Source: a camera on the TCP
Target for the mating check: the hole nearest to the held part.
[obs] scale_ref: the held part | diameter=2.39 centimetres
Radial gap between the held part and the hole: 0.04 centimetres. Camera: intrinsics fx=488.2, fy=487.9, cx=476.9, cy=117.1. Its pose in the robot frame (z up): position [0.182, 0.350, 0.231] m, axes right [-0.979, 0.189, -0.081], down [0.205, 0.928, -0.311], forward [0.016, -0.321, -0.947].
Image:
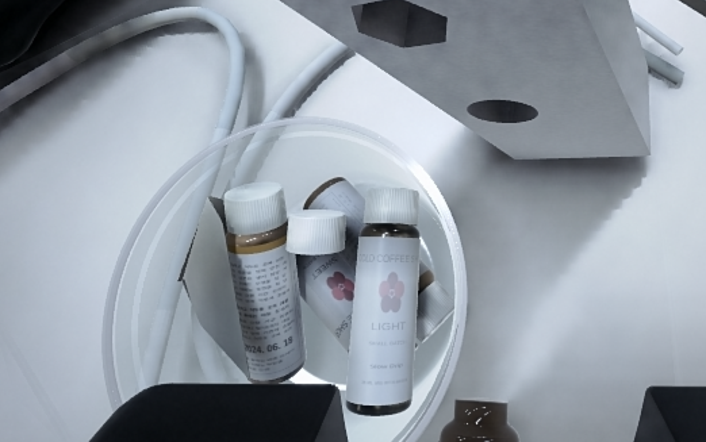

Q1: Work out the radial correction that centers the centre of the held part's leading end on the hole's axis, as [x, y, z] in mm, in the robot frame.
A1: [-0.9, 0.3, 6.2]

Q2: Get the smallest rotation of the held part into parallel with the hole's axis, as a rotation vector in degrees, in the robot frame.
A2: [-5, 1, -2]

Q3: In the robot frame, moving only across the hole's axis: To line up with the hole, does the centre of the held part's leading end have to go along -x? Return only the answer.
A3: yes

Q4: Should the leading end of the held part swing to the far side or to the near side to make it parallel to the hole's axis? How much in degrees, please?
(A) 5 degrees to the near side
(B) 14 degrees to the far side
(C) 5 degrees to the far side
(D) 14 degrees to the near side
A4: A

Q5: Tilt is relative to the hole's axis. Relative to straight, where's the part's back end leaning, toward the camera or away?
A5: It's leaning toward the camera.

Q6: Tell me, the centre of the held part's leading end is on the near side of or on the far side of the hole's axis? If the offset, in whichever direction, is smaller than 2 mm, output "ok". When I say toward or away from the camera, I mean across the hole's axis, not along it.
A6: far side

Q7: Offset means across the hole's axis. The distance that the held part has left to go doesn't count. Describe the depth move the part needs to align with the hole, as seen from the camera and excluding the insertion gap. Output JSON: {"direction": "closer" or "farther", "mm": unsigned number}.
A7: {"direction": "closer", "mm": 6.2}

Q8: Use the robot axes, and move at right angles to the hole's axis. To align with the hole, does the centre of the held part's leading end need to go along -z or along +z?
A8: +z
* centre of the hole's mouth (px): [502, 112]
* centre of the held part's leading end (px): [481, 400]
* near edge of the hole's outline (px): [503, 99]
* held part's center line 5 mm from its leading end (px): [480, 420]
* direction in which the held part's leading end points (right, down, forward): [0.06, -0.92, 0.39]
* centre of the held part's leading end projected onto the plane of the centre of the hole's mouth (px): [500, 117]
